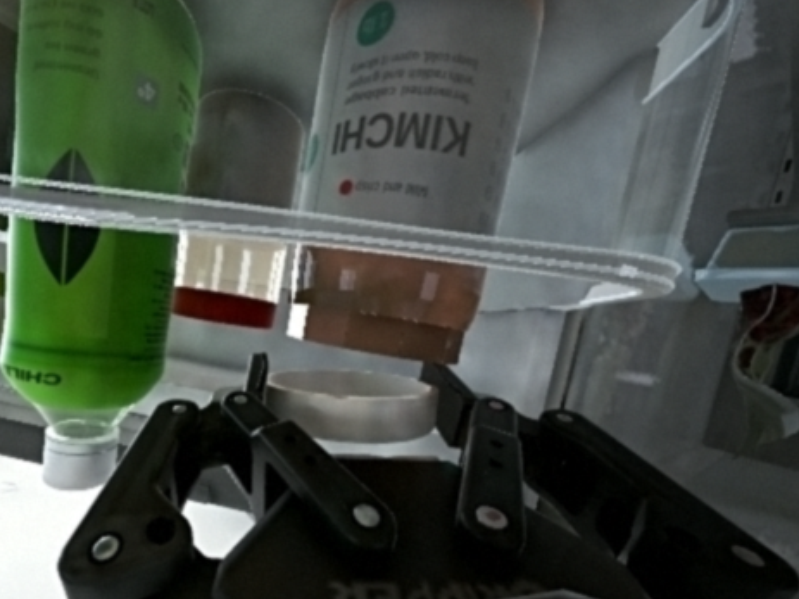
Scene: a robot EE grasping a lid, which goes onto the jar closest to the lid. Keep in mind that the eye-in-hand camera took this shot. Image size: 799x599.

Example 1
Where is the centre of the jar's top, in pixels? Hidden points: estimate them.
(368, 348)

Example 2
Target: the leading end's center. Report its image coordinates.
(346, 380)

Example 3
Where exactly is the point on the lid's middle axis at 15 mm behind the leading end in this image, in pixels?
(344, 414)

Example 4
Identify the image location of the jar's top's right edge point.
(454, 363)

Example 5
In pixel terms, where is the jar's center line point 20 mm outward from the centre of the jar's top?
(359, 395)

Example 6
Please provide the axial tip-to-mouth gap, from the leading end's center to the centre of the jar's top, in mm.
15.8 mm

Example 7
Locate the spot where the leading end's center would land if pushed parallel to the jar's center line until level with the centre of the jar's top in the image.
(352, 344)

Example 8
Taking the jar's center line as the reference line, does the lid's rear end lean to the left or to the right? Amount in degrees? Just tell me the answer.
right, 7.3°

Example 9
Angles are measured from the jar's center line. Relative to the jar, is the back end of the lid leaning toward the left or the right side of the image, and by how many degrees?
Toward the right side, 7.3 degrees
